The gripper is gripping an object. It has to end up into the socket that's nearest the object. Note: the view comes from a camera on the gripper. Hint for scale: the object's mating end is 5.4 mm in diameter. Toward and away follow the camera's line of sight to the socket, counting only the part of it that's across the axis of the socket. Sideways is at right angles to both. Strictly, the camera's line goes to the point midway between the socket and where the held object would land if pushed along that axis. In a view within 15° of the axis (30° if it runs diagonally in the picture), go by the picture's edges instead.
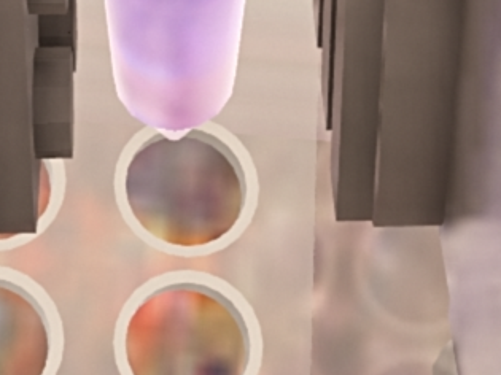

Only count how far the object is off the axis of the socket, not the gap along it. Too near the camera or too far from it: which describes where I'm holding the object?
Too far from it.
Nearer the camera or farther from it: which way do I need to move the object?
Nearer the camera.
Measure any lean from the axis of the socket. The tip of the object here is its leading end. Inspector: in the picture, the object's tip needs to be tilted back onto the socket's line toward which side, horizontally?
Left
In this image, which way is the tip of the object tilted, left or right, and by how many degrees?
Right, 8 degrees
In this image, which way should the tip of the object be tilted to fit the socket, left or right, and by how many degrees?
Left, 8 degrees
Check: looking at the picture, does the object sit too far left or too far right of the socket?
Too far left
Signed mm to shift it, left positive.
-3.2 mm
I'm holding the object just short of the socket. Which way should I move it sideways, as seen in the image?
Right.
